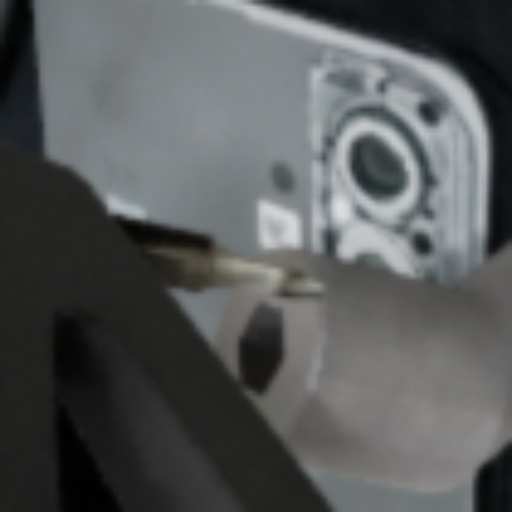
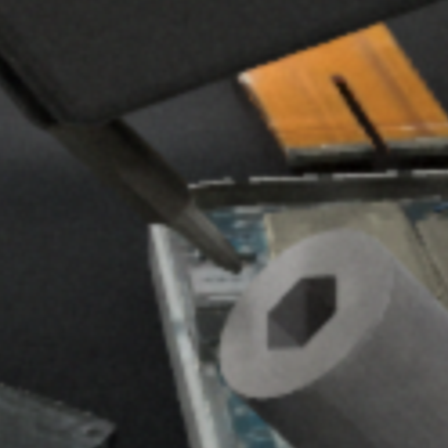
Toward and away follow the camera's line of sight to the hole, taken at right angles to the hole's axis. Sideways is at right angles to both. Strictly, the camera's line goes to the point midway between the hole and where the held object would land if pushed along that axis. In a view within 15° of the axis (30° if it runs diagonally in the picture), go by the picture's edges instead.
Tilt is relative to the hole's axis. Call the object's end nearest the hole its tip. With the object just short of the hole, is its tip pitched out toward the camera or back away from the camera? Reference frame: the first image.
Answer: Out toward the camera
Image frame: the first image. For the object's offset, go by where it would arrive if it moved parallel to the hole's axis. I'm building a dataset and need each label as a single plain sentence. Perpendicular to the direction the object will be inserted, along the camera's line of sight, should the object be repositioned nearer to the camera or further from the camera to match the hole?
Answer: It should be repositioned further from the camera.
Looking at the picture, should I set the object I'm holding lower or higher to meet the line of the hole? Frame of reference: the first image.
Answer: lower
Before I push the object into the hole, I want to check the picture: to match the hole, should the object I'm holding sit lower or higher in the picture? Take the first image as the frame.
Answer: lower
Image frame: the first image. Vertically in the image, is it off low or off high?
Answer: High
